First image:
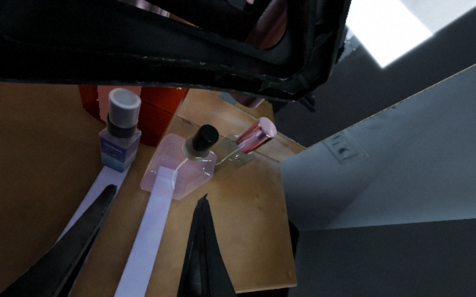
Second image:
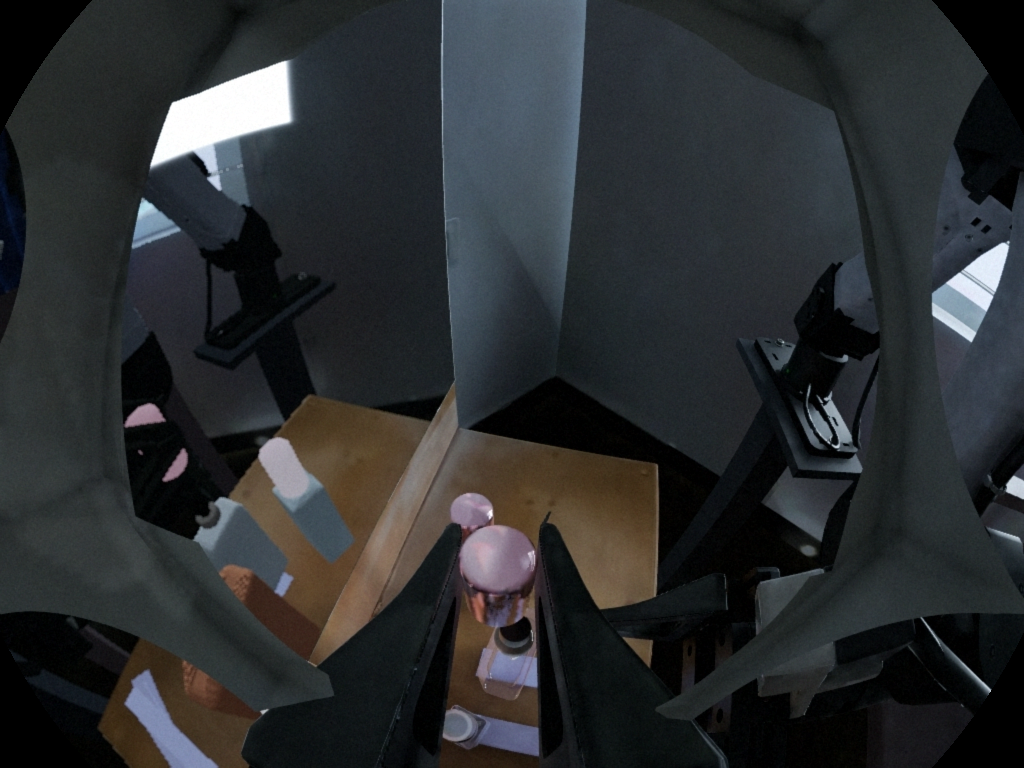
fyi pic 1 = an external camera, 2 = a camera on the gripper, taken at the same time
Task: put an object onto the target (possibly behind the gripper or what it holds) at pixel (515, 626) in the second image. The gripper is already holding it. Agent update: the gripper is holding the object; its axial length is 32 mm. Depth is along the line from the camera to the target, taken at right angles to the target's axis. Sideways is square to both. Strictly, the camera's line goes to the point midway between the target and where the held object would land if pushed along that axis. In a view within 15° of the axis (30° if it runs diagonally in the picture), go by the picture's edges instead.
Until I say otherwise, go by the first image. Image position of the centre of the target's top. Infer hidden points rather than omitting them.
[210, 132]
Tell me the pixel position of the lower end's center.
[241, 89]
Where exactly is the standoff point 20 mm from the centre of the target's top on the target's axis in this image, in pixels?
[231, 108]
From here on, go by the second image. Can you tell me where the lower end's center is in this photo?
[498, 598]
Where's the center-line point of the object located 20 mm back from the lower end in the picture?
[498, 573]
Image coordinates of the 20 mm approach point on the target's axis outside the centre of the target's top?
[517, 610]
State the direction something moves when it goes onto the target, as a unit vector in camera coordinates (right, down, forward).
[-0.03, 0.78, 0.63]
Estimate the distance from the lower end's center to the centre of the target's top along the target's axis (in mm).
26.2
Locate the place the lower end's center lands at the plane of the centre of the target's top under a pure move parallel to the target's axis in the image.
[498, 621]
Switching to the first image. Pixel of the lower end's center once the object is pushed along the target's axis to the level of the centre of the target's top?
[212, 124]
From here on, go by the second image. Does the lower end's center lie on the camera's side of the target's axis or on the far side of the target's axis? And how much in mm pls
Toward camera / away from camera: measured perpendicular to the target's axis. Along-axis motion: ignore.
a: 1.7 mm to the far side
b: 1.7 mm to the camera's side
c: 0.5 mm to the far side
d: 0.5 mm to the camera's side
a
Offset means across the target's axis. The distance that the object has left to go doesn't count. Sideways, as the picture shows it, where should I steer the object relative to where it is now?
Further right
